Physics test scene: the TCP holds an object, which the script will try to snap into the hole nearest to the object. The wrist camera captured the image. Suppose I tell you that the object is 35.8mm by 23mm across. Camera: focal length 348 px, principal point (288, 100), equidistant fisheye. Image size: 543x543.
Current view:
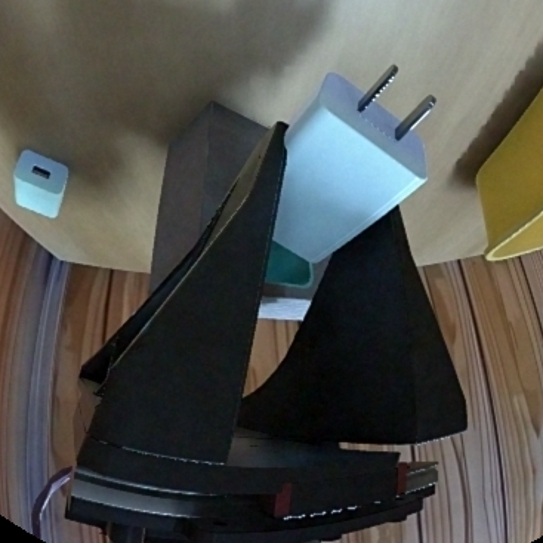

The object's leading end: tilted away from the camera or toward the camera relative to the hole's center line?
away
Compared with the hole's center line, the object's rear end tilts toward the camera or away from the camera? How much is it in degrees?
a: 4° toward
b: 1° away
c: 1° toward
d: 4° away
a
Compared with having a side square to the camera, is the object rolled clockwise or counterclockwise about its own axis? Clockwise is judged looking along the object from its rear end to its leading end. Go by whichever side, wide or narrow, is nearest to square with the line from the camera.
counterclockwise
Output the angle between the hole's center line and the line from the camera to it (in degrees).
44
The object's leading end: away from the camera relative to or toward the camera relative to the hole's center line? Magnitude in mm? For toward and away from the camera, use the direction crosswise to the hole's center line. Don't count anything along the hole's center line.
12.9 mm toward
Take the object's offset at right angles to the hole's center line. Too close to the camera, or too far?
Too close.
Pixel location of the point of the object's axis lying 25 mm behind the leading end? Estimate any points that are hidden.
(327, 173)
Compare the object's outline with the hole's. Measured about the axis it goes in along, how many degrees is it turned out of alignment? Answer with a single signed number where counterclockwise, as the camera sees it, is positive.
-27 degrees
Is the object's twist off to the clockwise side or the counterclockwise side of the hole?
clockwise
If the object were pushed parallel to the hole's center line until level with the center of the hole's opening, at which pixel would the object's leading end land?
(239, 238)
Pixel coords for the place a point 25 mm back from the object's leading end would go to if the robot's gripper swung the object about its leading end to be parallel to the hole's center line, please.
(338, 185)
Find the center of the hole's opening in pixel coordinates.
(271, 247)
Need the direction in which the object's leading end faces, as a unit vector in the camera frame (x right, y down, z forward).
[-0.53, 0.69, 0.50]
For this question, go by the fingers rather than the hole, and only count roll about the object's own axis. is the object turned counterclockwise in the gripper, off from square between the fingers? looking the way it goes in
no
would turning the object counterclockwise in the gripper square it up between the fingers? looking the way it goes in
yes
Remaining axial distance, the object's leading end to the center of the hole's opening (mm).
25.4 mm
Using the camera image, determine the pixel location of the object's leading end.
(283, 216)
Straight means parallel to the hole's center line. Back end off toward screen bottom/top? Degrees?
Toward screen top, 10°
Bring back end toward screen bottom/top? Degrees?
Toward screen bottom, 10°
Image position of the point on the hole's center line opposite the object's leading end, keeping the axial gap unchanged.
(316, 227)
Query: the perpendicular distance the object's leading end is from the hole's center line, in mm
15.6
